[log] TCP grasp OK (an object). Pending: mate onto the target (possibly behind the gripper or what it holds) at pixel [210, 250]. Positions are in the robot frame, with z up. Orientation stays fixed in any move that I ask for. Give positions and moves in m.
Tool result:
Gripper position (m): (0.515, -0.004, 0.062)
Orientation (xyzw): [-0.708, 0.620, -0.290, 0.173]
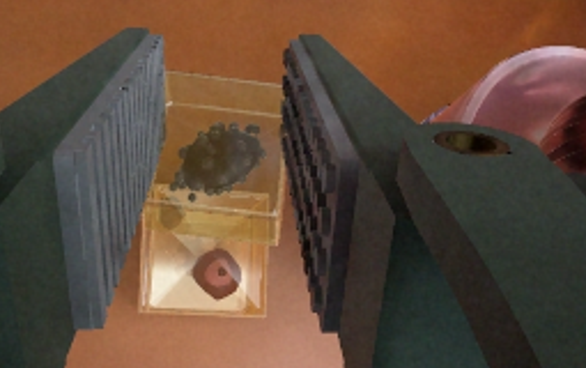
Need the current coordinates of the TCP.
(0.515, -0.004, 0.062)
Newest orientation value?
[-0.708, 0.620, -0.290, 0.173]
